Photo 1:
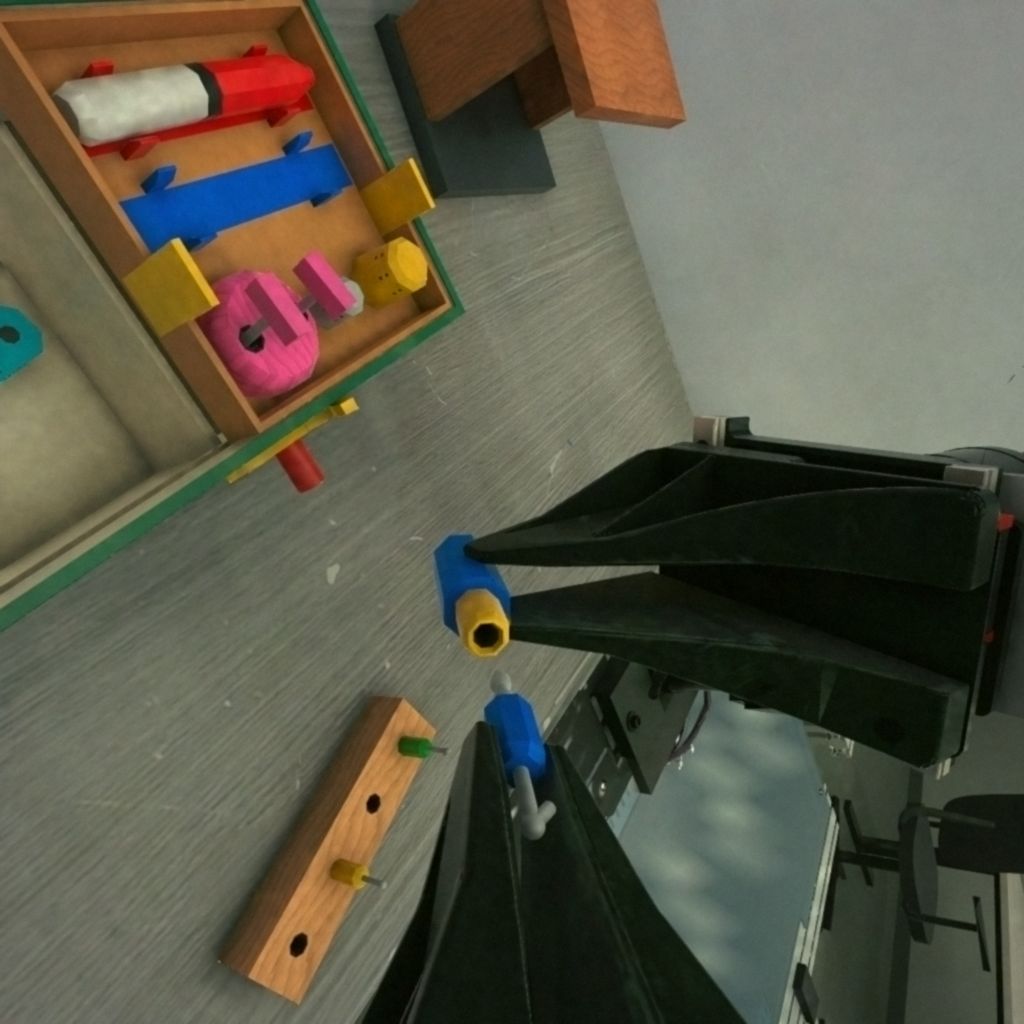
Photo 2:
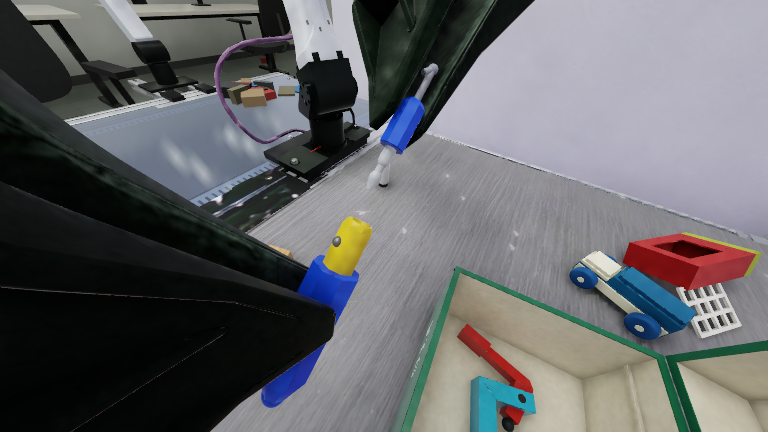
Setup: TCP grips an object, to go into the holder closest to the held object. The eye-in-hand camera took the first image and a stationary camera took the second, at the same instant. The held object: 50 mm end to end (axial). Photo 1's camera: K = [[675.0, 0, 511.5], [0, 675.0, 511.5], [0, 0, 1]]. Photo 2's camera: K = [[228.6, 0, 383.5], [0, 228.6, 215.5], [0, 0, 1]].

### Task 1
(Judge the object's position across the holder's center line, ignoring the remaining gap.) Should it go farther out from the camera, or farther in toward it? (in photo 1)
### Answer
Farther in toward the camera, 3 mm.

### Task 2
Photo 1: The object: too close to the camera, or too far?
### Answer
Too far
